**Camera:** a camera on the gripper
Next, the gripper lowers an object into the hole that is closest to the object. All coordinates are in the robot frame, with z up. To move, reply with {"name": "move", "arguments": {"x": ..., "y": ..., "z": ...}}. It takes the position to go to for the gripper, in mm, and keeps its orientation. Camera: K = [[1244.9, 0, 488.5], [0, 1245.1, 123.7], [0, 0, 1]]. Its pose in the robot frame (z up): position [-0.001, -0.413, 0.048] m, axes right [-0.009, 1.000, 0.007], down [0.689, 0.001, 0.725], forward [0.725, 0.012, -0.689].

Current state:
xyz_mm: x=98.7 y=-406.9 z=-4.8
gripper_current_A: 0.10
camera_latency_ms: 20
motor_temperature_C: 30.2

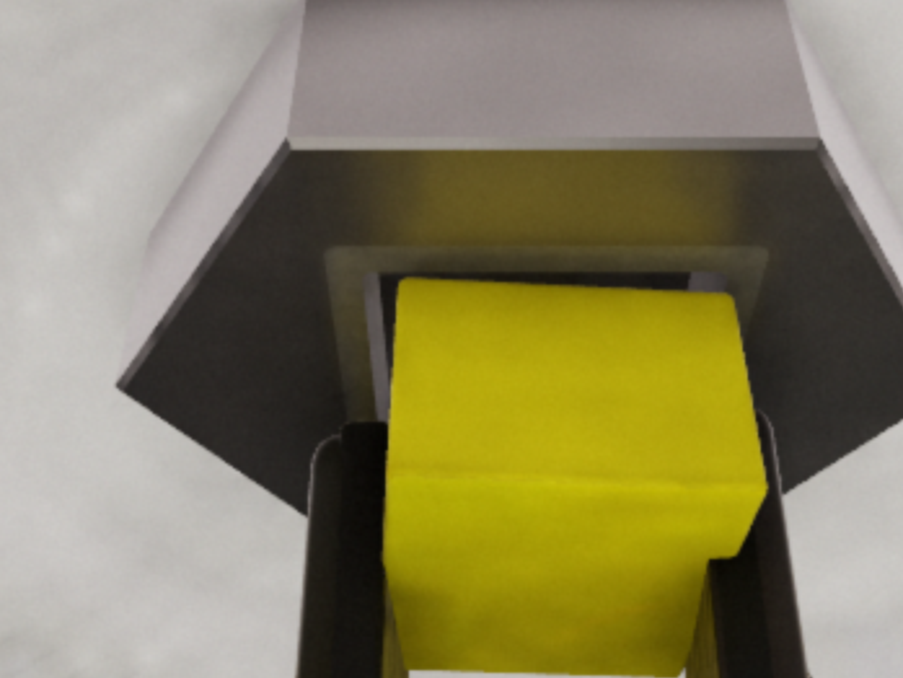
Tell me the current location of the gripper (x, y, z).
x=98.7 y=-406.9 z=-4.8
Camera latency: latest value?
20 ms
